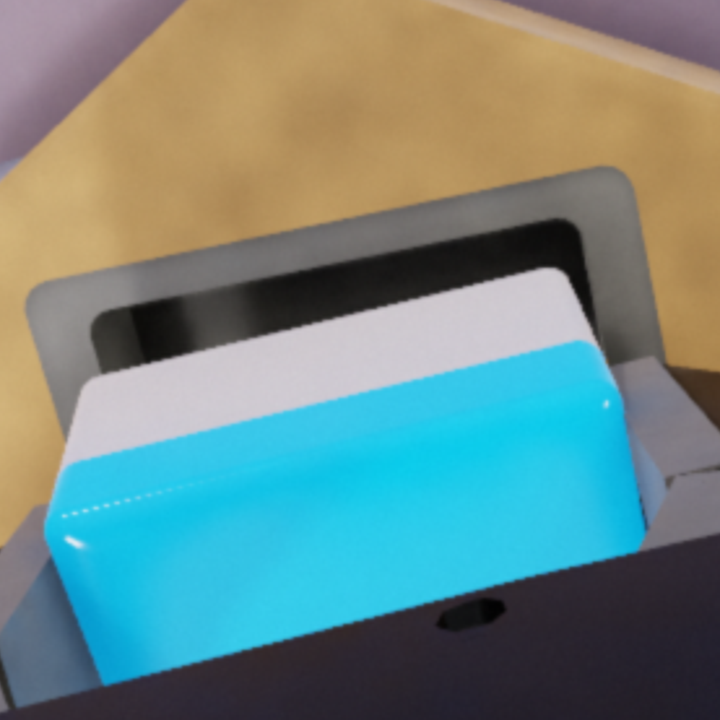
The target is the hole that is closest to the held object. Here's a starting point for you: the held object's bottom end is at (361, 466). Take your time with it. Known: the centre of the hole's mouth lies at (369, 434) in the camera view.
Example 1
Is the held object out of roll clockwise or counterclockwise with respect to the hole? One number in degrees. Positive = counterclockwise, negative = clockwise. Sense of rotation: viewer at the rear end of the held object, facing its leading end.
0.3

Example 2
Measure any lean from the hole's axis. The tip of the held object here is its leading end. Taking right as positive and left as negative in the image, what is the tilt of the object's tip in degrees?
-8.2°

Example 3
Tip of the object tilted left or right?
Left

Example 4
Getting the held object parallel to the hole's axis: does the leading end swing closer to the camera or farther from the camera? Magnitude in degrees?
farther, 5.3°

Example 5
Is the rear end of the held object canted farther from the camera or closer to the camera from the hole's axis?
farther

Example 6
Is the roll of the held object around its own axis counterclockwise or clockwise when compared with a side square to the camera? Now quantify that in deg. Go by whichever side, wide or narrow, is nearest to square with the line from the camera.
counterclockwise, 9.0°

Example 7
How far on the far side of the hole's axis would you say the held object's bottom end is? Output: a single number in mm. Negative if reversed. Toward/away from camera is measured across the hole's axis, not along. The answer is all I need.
0.0
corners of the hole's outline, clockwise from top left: (83, 315), (577, 213), (644, 549), (180, 634)
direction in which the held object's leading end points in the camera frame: [-0.09, -0.39, 0.92]

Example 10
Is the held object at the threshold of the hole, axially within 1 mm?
no
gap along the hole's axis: 8.6 mm
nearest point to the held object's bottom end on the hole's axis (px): (363, 466)
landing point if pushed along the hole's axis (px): (367, 434)
